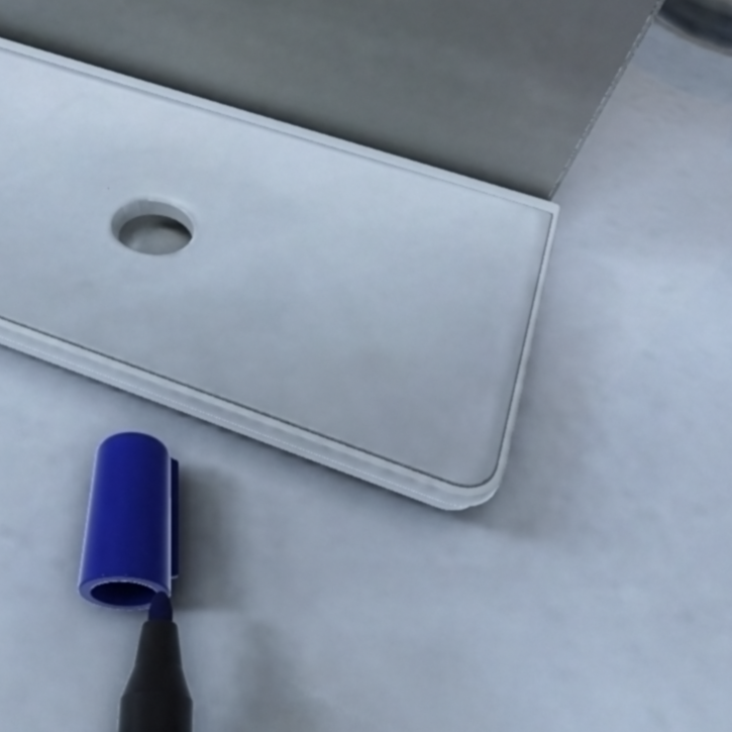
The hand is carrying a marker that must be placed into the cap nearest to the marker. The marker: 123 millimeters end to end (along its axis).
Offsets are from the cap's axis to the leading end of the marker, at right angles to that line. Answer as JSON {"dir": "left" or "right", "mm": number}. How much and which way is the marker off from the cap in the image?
{"dir": "right", "mm": 7.2}
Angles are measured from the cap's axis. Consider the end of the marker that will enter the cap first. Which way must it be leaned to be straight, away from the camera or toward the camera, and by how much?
Toward the camera, 3°
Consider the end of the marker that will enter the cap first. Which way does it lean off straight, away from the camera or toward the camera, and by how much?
Away from the camera, 3°
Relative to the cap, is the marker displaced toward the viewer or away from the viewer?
Toward the viewer
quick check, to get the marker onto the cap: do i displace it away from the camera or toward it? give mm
away from the camera, 9.4 mm
